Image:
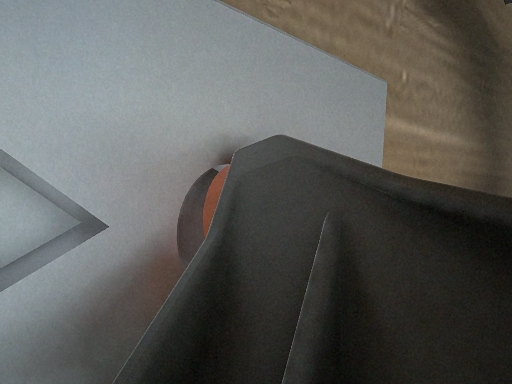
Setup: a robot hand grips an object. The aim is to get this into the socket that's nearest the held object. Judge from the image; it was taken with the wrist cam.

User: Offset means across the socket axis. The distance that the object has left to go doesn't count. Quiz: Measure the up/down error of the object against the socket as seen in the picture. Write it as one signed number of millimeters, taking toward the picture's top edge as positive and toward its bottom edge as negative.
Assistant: +2.9 mm
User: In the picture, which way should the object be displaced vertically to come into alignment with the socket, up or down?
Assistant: Down
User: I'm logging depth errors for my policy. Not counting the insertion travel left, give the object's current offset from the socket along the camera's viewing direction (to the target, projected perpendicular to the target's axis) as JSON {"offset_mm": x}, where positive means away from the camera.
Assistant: {"offset_mm": 1.4}
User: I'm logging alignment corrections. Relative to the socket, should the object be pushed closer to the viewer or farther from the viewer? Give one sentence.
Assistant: It should be pushed closer to the viewer.
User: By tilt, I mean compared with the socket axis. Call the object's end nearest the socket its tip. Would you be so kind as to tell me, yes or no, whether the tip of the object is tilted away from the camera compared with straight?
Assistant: No
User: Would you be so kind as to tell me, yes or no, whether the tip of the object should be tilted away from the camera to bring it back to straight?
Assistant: Yes
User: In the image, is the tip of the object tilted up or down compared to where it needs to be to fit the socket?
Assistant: down
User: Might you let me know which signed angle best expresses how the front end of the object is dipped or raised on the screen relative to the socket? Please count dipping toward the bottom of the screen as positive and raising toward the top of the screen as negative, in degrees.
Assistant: +4°
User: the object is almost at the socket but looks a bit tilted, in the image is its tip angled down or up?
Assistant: its tip is angled down.
